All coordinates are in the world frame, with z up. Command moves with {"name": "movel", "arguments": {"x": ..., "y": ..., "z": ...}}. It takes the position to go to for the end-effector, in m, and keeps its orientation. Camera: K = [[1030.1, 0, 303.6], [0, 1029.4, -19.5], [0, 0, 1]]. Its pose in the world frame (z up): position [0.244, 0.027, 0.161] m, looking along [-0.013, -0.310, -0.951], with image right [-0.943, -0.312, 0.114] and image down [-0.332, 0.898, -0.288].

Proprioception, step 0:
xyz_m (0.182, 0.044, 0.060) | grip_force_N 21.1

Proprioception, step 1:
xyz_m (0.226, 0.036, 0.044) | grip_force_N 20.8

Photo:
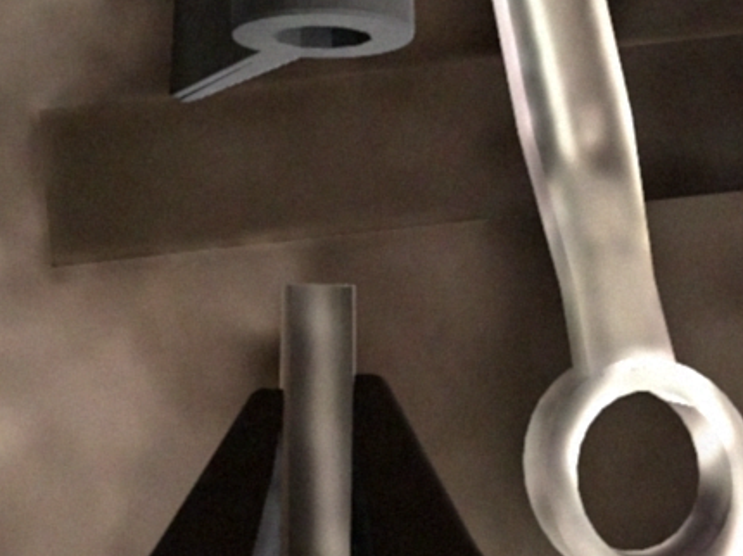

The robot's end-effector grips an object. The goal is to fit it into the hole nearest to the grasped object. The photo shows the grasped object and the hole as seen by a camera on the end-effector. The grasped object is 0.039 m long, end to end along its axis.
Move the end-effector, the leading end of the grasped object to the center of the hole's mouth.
{"name": "movel", "arguments": {"x": 0.234, "y": 0.010, "z": 0.046}}

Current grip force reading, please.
20.8 N

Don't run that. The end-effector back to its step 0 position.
{"name": "movel", "arguments": {"x": 0.182, "y": 0.044, "z": 0.060}}
